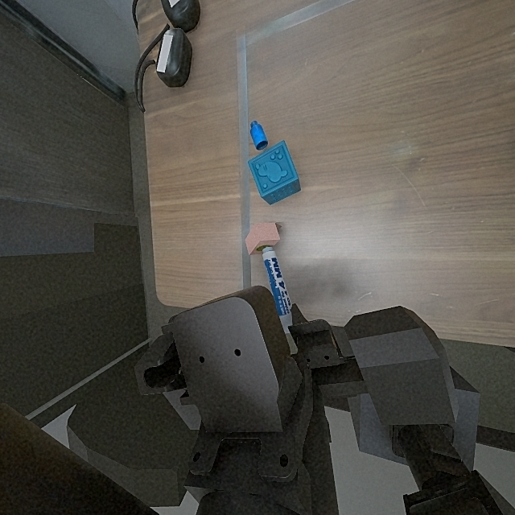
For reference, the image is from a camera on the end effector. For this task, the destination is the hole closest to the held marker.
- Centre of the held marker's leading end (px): (266, 246)
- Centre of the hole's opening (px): (263, 248)
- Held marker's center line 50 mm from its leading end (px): (277, 284)
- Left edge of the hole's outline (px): (256, 250)
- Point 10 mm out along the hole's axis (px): (264, 254)
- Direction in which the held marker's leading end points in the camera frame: [-0.25, -0.92, 0.31]
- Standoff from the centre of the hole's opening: 4.3 mm
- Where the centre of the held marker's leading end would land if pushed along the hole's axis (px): (265, 243)
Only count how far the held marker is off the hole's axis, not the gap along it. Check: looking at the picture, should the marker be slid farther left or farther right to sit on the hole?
Farther left
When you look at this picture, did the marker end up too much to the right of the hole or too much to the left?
right
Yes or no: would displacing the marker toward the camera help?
No
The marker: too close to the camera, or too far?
Too close
